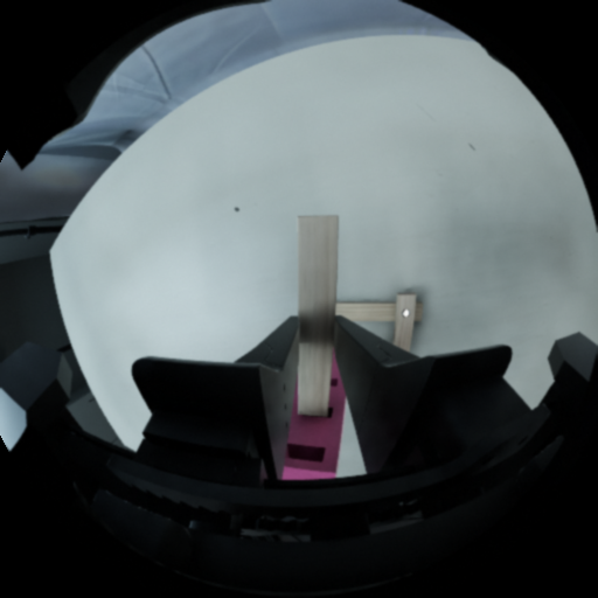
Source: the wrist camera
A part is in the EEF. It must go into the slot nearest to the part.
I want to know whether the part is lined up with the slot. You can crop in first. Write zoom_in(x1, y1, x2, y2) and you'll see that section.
zoom_in(250, 300, 390, 440)
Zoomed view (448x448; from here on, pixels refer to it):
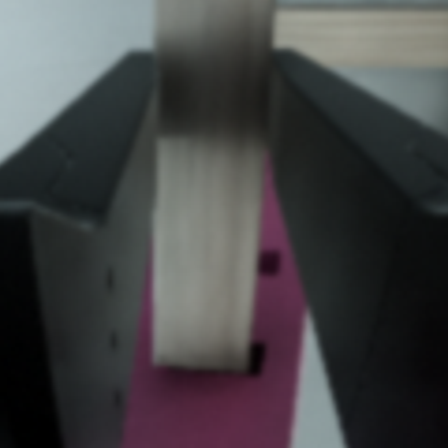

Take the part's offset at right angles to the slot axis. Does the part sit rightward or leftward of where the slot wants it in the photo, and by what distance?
Leftward, 2 mm

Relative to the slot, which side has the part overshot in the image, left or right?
Left

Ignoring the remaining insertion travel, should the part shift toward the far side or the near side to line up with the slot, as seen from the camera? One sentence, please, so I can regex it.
It should shift toward the far side.

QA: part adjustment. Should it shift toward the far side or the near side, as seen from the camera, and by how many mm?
Far side, 2 mm

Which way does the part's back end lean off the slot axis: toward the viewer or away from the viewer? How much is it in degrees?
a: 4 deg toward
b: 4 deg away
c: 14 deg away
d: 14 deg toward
a

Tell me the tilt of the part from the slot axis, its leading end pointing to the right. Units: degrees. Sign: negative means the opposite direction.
-4

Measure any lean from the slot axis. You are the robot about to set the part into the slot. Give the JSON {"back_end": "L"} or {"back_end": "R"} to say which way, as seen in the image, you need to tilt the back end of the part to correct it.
{"back_end": "L"}

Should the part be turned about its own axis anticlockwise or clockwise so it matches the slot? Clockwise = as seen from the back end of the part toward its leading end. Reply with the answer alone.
Clockwise

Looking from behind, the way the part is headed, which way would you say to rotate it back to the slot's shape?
Clockwise.

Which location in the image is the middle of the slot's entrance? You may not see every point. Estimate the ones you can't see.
x=210, y=355

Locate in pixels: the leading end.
x=202, y=359

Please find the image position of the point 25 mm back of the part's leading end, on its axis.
x=206, y=259

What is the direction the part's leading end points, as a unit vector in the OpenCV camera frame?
[0.00, 0.96, 0.29]

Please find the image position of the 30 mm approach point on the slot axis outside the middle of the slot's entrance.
x=204, y=228

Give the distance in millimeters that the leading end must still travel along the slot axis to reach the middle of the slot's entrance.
1 mm

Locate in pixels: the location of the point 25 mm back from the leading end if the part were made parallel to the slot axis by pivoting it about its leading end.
x=196, y=254

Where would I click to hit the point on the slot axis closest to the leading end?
x=210, y=351

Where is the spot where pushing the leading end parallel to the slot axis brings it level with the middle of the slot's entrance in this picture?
x=202, y=363
